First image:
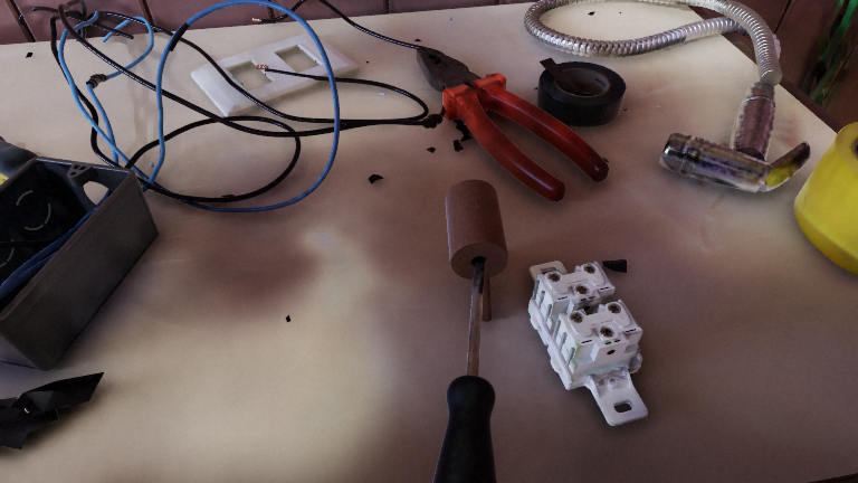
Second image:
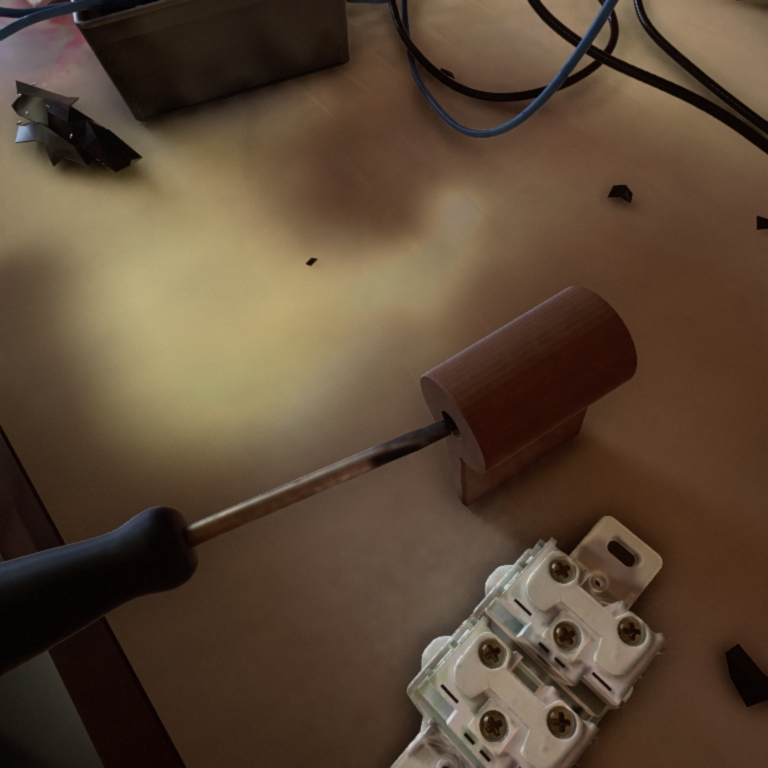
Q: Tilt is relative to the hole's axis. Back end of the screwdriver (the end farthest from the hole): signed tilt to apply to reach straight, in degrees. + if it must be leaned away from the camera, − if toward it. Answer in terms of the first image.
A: 3°
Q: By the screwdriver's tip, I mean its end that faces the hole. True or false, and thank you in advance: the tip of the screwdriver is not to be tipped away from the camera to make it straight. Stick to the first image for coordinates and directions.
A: True
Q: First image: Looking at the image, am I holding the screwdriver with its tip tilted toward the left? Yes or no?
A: No
